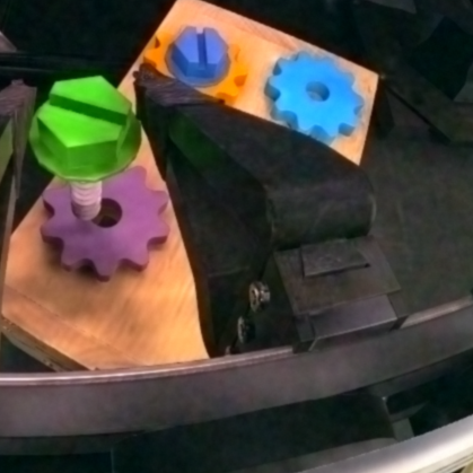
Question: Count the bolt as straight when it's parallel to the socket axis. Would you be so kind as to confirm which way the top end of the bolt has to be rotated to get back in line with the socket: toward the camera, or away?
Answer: Toward
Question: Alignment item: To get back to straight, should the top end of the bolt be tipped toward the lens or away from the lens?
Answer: The top end should be tipped 1.9° toward the lens.
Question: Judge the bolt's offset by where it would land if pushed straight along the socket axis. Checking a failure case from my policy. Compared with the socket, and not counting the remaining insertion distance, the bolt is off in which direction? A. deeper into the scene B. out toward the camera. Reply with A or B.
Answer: B
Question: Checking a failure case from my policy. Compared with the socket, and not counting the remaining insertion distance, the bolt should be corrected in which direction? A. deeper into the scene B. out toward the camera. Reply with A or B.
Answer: A
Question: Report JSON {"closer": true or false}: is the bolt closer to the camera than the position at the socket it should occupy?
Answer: {"closer": true}
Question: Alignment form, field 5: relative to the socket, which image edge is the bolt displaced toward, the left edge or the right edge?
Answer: Left edge
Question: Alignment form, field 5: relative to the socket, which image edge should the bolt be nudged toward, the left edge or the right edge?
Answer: Right edge
